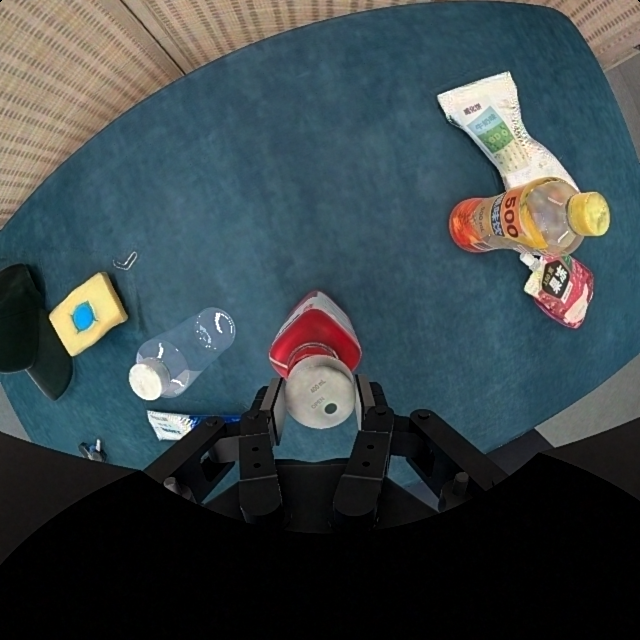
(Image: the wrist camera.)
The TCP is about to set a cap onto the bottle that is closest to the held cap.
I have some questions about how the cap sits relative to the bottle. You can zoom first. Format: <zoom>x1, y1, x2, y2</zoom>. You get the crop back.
<zoom>250, 340, 380, 470</zoom>
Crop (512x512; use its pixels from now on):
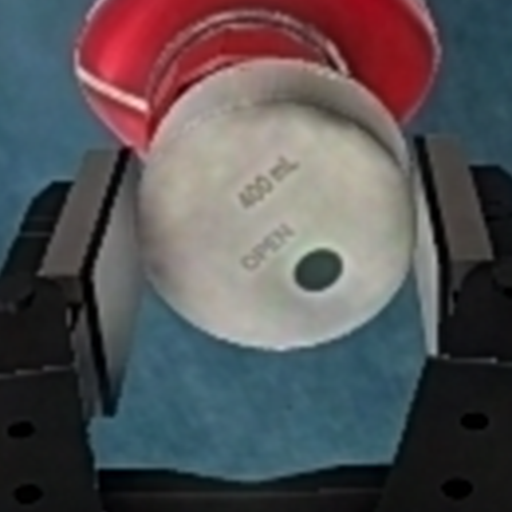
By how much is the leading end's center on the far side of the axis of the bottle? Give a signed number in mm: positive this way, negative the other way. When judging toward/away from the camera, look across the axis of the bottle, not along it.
-2.9
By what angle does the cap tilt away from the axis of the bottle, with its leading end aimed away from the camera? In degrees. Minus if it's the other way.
0
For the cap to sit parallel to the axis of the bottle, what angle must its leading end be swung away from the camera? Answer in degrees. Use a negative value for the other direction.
0
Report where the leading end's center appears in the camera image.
(278, 181)
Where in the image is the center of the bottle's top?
(248, 150)
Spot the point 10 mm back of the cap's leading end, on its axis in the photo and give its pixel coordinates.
(277, 210)
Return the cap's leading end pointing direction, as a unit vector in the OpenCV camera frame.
[0.03, -0.23, 0.97]
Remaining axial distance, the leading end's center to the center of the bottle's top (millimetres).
17.8 mm
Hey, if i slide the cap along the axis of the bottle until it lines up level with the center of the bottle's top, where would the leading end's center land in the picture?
(279, 135)
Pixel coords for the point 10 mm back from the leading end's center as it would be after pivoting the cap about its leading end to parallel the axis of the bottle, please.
(278, 210)
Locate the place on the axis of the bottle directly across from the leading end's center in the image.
(245, 196)
